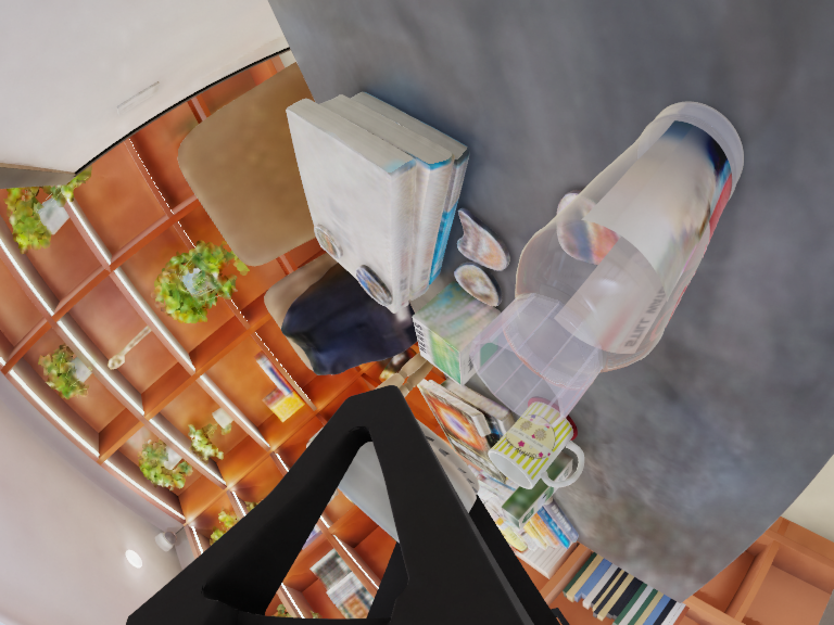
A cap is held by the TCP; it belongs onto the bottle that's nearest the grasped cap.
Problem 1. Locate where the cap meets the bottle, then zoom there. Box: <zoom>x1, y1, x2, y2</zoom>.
<zoom>270, 260, 590, 580</zoom>
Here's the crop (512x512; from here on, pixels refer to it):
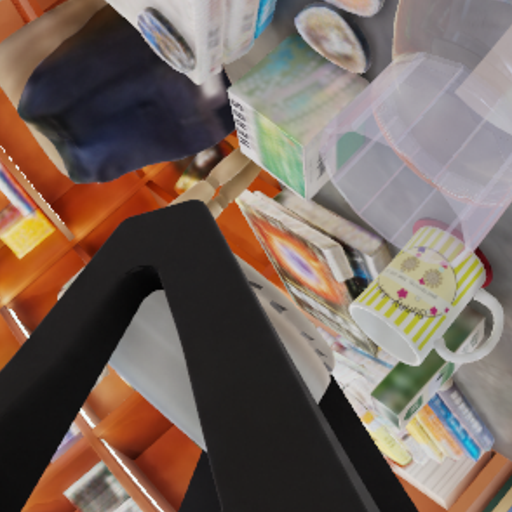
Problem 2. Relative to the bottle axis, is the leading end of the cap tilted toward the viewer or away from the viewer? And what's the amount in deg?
3.5° away
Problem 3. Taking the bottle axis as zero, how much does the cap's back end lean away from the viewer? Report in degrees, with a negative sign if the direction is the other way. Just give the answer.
-3.5
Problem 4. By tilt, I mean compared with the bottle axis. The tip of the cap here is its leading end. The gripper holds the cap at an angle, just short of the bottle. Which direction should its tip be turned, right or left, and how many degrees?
Right, 3.4 degrees
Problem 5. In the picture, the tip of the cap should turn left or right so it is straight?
right
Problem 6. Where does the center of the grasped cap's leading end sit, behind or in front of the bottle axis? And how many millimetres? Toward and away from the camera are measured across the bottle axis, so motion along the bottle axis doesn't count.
2.3 mm behind
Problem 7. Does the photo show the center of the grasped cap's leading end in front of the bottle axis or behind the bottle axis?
behind
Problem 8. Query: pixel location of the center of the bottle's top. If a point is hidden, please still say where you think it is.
[391, 199]
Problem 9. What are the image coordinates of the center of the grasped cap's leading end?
[249, 299]
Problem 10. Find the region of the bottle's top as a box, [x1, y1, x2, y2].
[318, 126, 471, 266]
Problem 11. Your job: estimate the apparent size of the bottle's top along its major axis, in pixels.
191
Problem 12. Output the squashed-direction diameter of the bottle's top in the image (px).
79
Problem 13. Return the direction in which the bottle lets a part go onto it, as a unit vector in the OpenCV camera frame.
[0.70, -0.61, 0.36]
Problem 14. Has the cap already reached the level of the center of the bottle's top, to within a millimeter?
no
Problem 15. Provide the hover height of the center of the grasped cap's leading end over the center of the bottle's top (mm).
31.1
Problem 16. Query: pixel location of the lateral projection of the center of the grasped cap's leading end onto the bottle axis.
[275, 322]
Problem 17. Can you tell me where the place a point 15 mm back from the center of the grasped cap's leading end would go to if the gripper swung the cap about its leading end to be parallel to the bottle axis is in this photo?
[186, 359]
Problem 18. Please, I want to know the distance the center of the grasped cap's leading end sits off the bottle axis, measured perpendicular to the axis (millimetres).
6.5
